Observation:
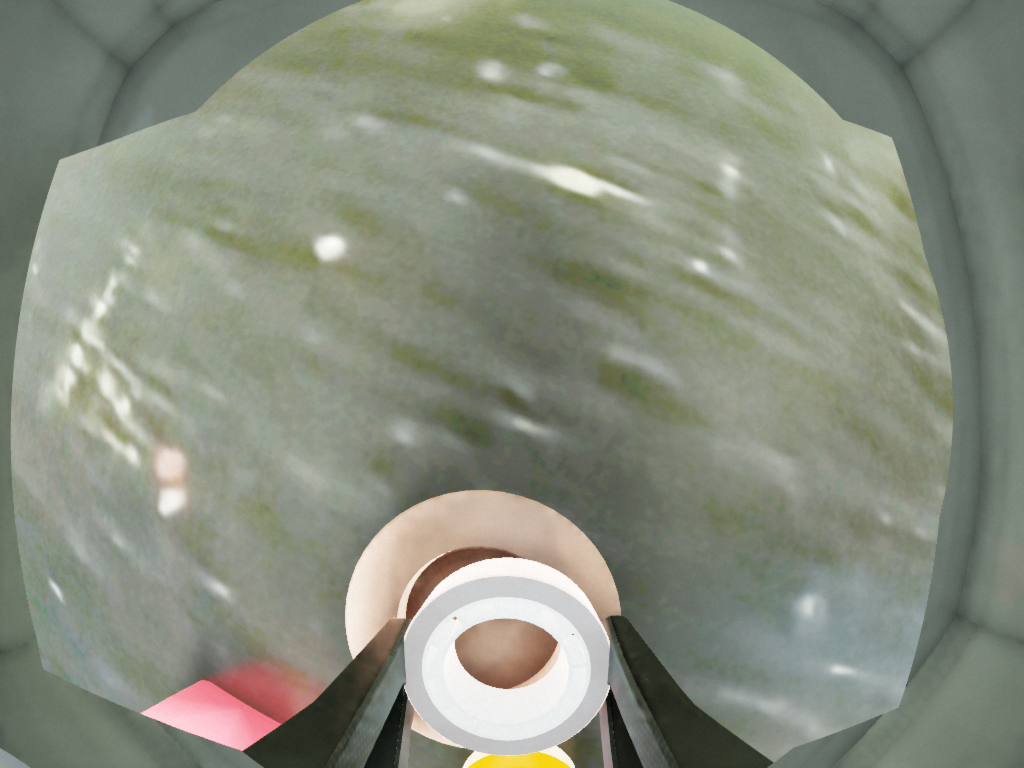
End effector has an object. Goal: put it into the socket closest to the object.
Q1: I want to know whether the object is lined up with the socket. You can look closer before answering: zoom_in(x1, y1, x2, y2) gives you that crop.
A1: zoom_in(370, 388, 750, 768)
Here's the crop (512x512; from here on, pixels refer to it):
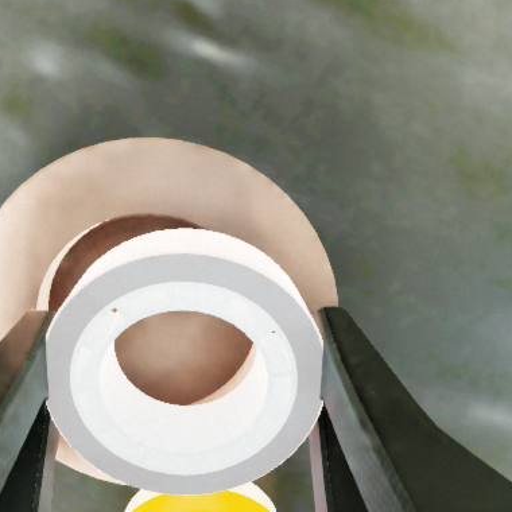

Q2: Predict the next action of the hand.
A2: Tilt the object's tail end 7° toward the top of the picture, pivoting on its leading end. Move the object 7.7 mm to the left and 0.7 mm toward the top of the picture. Then guide it straight in.
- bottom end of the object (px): (185, 345)
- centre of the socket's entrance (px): (148, 323)
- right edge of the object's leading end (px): (309, 341)
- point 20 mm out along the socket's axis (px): (138, 348)

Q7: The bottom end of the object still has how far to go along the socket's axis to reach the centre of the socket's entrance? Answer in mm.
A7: Hard to tell from nearly end-on: probably 10 to 24 mm. A look from the side would help.
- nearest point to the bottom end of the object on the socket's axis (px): (141, 340)
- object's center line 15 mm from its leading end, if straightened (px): (183, 368)
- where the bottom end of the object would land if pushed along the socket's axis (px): (187, 327)
